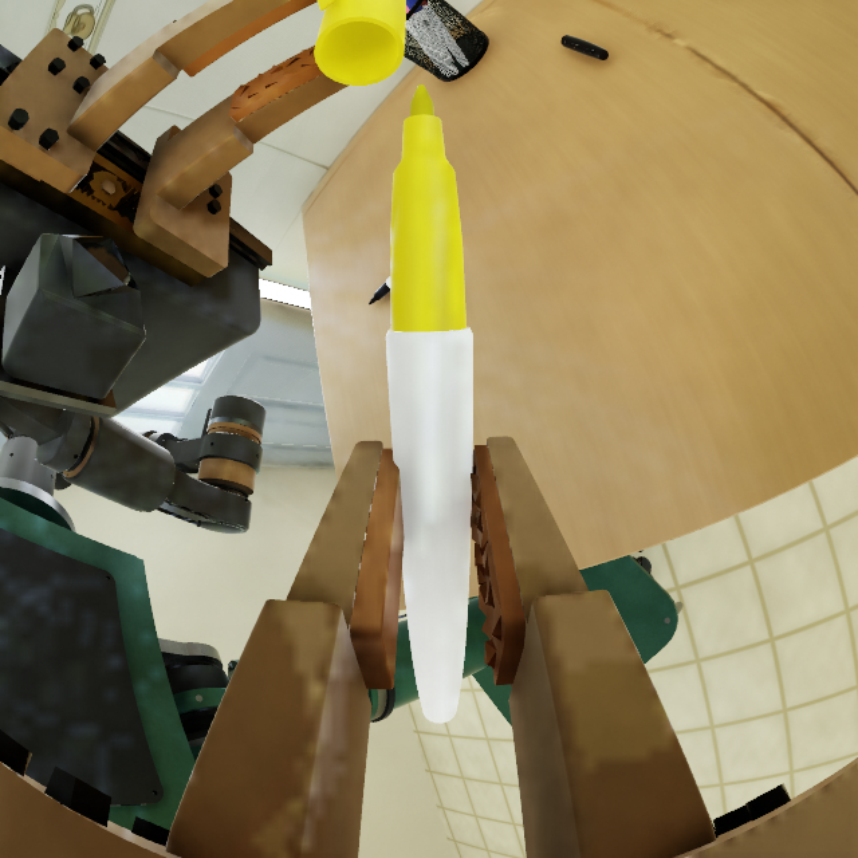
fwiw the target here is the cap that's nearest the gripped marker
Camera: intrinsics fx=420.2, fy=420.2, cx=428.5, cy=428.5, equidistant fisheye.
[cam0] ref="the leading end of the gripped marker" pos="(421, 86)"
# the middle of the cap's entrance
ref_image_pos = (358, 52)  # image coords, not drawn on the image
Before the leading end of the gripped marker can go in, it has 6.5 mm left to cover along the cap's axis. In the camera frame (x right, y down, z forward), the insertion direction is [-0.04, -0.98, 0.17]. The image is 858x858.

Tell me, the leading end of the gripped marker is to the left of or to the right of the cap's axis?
Right
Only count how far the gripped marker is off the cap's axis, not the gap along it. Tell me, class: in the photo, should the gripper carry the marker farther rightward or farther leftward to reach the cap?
It should carry it farther leftward.
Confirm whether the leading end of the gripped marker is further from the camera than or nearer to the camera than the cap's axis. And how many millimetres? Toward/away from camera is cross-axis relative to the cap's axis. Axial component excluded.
2 mm further
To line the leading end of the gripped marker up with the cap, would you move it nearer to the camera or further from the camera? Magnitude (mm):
2 mm nearer
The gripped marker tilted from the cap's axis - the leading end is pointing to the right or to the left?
Left
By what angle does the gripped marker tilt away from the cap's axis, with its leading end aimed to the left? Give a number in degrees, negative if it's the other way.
2.8
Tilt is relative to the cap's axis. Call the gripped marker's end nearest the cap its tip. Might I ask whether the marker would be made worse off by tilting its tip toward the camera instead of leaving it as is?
Yes
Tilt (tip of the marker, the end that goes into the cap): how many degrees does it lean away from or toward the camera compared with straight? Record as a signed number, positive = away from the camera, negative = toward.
-28.7°
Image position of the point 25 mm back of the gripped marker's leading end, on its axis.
(426, 249)
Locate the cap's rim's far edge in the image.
(359, 82)
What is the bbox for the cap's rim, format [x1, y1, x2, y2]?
[319, 21, 398, 82]
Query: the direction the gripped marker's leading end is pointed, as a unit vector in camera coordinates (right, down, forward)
[-0.03, -0.94, -0.33]
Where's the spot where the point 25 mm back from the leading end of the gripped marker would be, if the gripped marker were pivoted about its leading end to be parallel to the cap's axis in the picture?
(427, 211)
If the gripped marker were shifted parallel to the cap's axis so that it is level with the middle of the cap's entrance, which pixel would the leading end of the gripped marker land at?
(420, 64)
